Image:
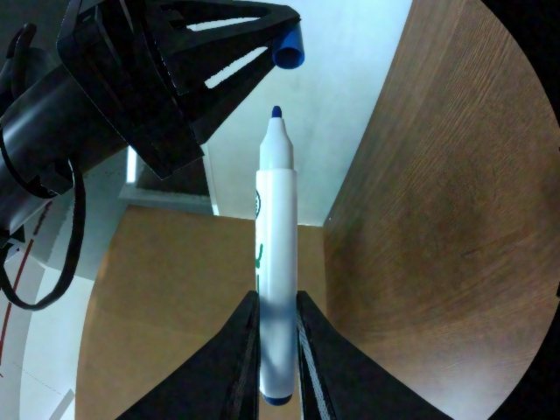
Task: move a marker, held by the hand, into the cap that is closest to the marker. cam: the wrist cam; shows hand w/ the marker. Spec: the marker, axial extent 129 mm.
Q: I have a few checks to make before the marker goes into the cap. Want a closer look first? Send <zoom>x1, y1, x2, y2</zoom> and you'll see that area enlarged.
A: <zoom>190, 0, 350, 160</zoom>
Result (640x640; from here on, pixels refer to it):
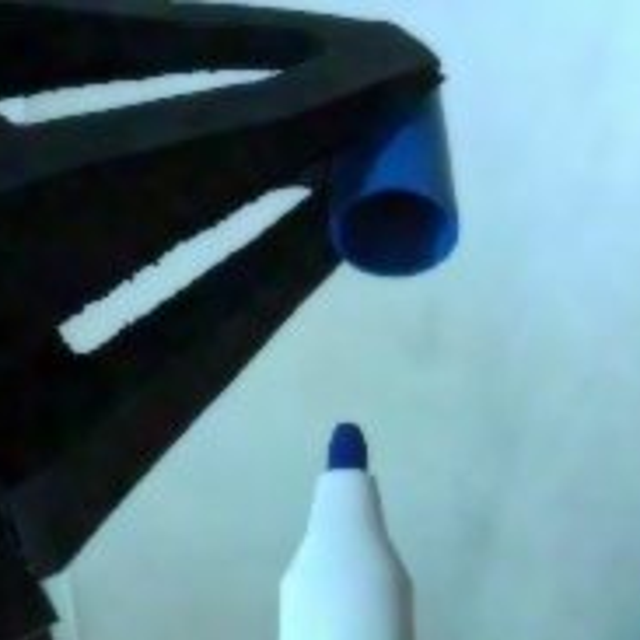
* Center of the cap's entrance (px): (394, 232)
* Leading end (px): (347, 422)
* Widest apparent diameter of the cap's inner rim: 114 px
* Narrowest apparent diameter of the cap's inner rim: 83 px
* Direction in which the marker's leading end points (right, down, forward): [0.00, -1.00, 0.02]
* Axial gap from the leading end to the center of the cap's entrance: 30.7 mm
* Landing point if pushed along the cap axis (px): (349, 234)

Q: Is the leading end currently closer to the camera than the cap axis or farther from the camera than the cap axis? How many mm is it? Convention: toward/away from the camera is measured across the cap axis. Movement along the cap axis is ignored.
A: Farther, 0.3 mm

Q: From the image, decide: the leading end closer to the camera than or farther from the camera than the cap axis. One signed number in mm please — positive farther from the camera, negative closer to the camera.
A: 0.3

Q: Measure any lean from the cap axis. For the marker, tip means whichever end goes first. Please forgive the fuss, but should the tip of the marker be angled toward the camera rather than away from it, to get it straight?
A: No
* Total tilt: 14.5°
